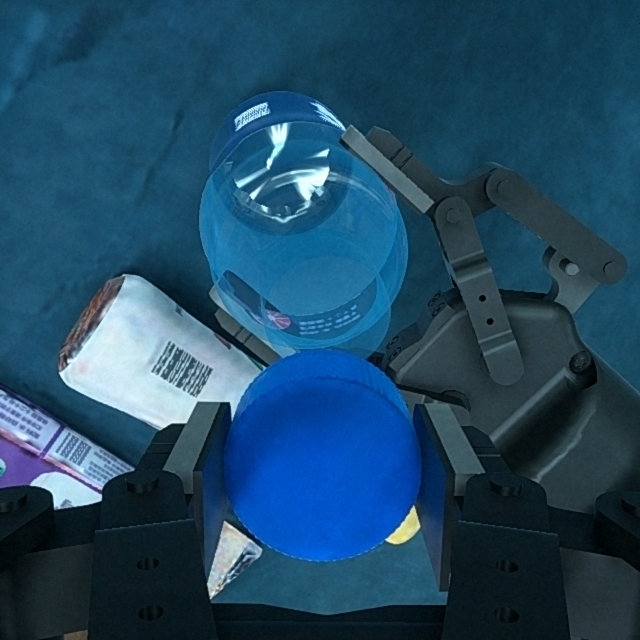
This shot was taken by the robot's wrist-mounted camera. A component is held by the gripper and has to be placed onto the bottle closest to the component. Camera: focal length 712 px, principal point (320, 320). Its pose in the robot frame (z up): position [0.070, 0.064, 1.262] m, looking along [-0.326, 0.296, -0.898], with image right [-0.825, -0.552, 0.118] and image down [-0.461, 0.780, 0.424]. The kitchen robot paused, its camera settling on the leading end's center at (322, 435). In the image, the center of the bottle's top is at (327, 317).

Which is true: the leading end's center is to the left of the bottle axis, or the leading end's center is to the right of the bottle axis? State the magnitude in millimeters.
8.4 mm left
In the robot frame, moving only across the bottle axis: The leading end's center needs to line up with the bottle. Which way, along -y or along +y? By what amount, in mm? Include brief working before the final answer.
Move right ≈ 8.4 mm, along [-0.69, -0.72, 0.00]
Move to the far side ≈ -12.2 mm, along [-0.72, 0.69, 0.00]
y: 8.4 × -0.72 + -12.2 × 0.69 = -14.5 mm
Answer: 14.5 mm -y
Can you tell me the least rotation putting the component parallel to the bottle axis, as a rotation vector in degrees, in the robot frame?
[-7, -12, 0]
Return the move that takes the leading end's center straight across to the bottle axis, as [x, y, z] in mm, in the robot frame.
[3.0, -14.5, 0.0]
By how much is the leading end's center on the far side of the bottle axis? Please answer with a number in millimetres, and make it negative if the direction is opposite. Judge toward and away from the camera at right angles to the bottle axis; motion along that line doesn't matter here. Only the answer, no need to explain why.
12.2
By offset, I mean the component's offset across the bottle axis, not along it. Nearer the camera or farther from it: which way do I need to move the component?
Nearer the camera.
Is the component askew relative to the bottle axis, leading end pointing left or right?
Right
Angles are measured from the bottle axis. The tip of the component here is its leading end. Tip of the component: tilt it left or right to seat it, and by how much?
Left by 4°
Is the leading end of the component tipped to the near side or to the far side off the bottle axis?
Far side
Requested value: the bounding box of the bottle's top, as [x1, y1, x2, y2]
[263, 257, 391, 372]
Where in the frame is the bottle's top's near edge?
(313, 258)
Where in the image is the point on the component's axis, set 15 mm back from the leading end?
(322, 463)
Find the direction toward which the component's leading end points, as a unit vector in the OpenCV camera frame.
[0.00, -0.22, 0.98]
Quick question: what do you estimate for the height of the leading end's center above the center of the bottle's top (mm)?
33.7
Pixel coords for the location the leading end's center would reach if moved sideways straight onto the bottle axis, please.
(347, 381)
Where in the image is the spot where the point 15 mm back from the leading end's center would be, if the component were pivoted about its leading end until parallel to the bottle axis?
(330, 476)
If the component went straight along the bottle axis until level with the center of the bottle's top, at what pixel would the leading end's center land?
(307, 364)
